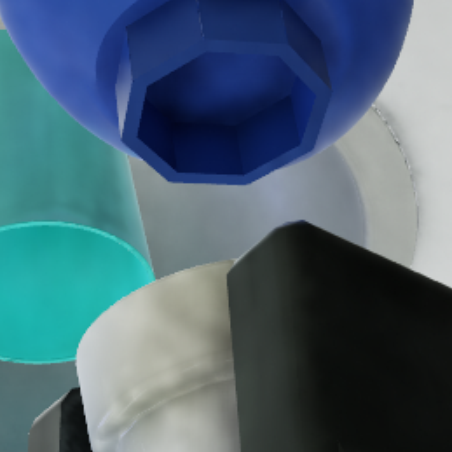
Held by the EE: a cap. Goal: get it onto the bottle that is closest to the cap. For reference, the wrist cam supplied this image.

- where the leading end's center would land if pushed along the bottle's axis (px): (196, 150)
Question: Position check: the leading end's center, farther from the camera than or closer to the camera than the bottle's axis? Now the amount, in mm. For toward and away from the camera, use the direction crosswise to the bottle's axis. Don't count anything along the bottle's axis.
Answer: farther, 3.8 mm
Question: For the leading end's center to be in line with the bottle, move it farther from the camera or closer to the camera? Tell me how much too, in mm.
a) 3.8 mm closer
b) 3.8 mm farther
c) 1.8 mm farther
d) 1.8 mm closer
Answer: a
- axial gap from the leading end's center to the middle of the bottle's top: 21.0 mm
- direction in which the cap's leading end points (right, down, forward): [-0.22, -0.84, 0.50]
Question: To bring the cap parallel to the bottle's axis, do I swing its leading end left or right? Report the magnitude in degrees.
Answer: right, 5°
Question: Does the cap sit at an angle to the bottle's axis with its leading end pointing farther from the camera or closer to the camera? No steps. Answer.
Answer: closer
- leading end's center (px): (220, 331)
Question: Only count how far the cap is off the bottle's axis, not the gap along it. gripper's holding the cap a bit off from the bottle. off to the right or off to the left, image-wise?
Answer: to the left
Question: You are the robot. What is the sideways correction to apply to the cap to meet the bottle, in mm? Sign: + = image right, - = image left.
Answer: +3.1 mm
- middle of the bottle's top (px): (225, 116)
